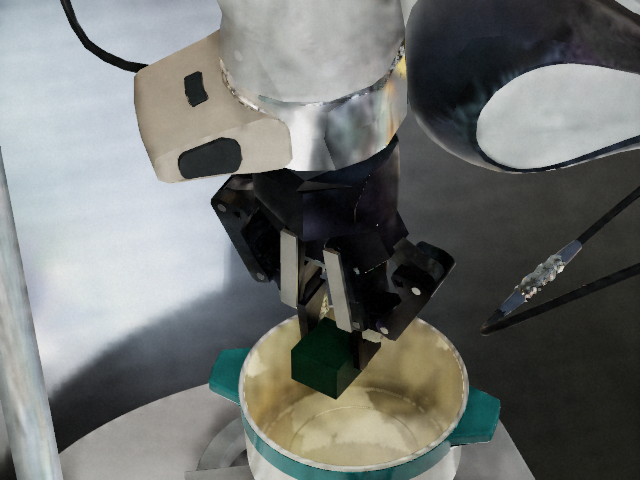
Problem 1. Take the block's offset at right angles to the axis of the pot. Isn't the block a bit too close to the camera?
No
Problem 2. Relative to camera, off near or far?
Far
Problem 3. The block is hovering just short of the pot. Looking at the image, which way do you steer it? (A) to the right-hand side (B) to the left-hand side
A
